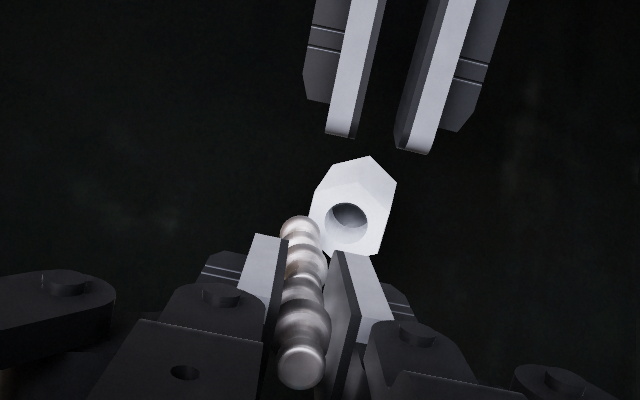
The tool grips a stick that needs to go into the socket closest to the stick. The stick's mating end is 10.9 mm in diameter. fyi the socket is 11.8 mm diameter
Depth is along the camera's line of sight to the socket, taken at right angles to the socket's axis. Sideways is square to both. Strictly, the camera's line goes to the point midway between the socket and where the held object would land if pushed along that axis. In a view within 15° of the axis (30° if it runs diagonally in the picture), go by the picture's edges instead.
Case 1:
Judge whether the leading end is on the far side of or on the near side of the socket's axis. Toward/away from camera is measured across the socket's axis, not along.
far side

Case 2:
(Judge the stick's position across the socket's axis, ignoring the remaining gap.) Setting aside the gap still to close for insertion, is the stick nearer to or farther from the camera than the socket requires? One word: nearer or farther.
farther

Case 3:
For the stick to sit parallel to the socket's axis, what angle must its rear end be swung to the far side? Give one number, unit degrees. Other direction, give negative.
9.3

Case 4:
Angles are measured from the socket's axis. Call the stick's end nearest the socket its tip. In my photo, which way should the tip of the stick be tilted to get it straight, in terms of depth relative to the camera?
Toward the camera

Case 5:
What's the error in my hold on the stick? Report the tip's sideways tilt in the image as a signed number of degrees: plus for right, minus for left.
-8.4°
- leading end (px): (300, 234)
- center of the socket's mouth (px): (345, 223)
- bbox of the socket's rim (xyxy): [324, 202, 367, 243]
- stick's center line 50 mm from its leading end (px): (299, 301)
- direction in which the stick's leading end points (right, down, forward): [-0.03, -0.20, 0.98]
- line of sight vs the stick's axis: 14.9 degrees
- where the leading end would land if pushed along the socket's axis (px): (302, 231)
